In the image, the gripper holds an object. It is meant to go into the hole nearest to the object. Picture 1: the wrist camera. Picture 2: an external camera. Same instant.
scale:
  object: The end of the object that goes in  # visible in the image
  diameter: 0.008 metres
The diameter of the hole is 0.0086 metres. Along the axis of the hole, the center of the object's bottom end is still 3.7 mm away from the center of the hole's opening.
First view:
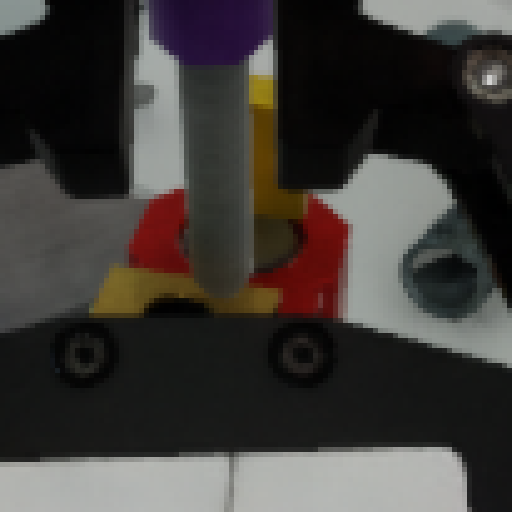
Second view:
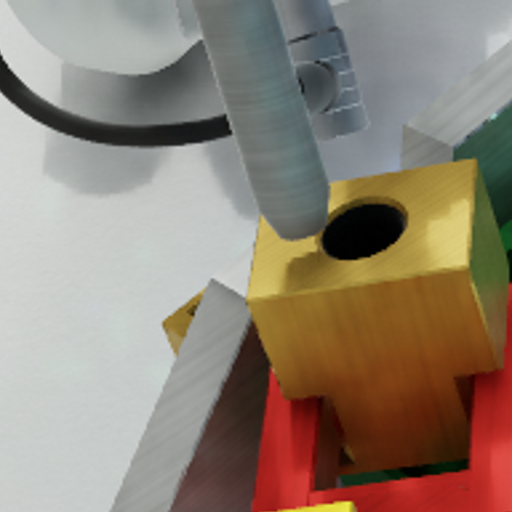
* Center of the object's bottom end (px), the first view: [221, 284]
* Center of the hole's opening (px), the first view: [179, 318]
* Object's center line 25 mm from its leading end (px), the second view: [234, 7]
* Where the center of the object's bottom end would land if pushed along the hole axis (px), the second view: [313, 258]
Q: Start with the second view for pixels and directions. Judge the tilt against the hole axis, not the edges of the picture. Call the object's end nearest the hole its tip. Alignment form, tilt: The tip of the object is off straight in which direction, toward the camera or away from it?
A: The tip is off straight by 20.1° toward the camera.
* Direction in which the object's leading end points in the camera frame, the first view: [0.02, 0.62, 0.79]
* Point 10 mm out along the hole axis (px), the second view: [336, 156]
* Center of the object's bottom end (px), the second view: [304, 232]
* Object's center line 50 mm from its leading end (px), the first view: [212, 34]
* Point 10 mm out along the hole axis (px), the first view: [178, 257]
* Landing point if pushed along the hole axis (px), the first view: [221, 306]
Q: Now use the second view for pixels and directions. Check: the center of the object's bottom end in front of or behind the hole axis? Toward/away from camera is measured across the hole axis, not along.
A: In front
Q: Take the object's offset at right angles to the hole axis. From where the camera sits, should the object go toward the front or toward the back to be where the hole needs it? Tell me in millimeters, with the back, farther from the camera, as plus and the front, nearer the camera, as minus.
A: +2.0 mm
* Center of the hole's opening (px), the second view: [361, 228]
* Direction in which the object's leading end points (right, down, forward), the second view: [0.30, 0.88, 0.37]
